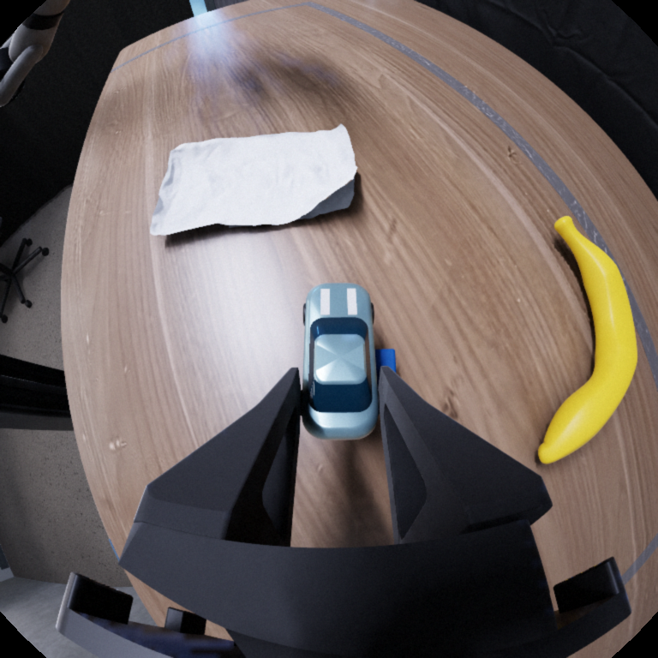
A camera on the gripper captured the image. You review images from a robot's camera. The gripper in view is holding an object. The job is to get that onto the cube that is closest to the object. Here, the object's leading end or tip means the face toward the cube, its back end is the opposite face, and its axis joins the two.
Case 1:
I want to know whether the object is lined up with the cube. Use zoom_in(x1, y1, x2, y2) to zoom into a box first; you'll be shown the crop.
zoom_in(220, 270, 400, 450)
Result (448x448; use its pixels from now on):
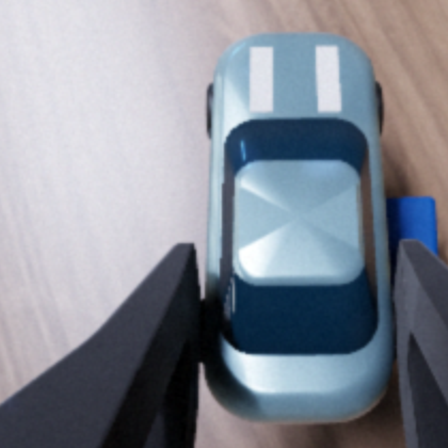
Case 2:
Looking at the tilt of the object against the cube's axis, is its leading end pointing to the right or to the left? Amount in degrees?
1 deg left
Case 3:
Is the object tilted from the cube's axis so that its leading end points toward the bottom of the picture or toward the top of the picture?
down
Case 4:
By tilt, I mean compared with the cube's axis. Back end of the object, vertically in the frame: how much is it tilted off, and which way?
13°, up
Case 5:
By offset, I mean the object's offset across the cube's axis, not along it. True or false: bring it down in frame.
True
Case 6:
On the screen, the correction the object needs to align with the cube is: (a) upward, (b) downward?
(b) downward
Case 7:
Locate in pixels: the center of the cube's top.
(375, 260)
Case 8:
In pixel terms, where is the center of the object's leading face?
(295, 226)
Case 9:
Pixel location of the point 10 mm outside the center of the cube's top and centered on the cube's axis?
(381, 254)
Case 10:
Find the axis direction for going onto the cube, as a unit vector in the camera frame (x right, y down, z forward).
[0.03, 0.26, 0.96]
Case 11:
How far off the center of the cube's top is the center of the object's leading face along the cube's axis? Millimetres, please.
Can't tell exactly from nearly end-on: roughly 7 to 22 mm. A look from the side would help.
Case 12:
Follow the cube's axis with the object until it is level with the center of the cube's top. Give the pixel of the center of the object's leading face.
(295, 234)
